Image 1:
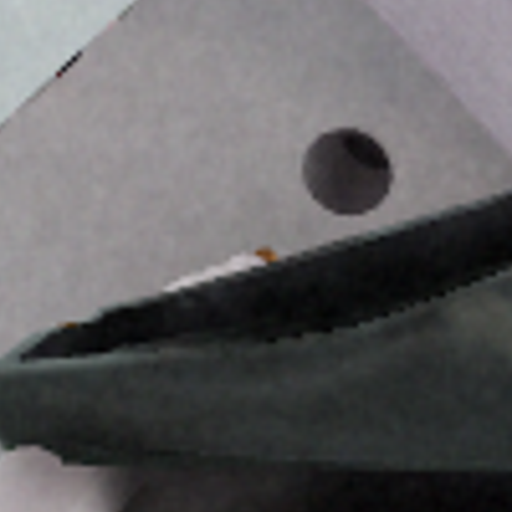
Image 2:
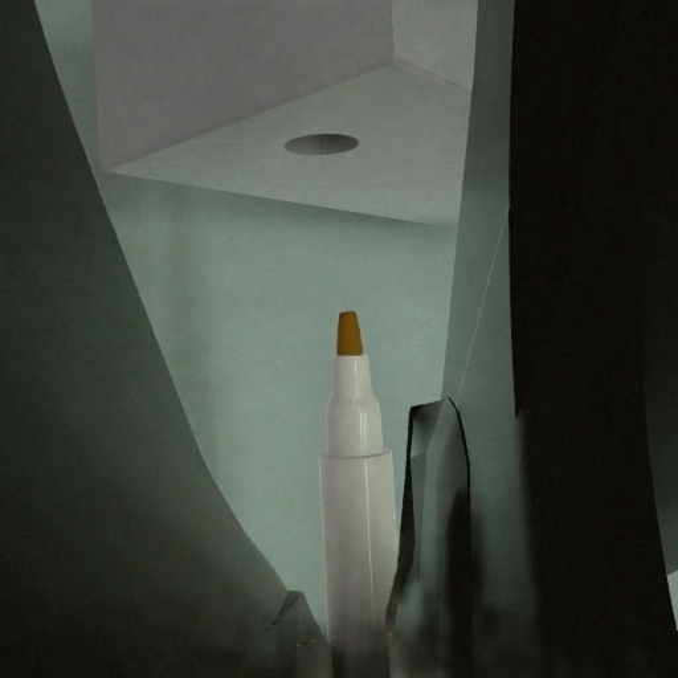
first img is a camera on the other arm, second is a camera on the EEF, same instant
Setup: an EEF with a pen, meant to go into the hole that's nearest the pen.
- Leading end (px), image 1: (267, 257)
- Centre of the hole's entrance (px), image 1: (347, 172)
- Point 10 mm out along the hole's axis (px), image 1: (321, 203)
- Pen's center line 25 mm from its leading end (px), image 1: (179, 353)
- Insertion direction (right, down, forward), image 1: [0.06, -0.28, 0.96]
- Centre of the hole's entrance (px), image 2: (321, 145)
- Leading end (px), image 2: (347, 311)
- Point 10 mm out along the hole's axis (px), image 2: (326, 229)
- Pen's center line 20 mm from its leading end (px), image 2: (356, 474)
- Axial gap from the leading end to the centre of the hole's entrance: 19.8 mm
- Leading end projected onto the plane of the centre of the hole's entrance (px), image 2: (338, 150)
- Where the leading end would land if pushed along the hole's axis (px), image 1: (322, 191)
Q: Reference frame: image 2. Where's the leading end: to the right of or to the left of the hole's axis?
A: Right
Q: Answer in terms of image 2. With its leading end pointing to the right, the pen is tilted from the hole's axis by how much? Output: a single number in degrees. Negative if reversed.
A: 0.1
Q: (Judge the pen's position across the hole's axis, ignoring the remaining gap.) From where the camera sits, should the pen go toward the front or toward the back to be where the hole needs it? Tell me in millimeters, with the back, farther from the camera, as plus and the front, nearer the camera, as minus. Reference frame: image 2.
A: -2.6 mm
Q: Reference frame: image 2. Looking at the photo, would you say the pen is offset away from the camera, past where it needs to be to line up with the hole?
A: Yes
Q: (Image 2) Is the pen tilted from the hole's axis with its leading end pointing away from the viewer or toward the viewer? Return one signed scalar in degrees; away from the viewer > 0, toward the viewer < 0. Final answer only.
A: -1.1
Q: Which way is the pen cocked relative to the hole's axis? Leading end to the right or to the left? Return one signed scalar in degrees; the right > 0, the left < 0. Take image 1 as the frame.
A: 1.1
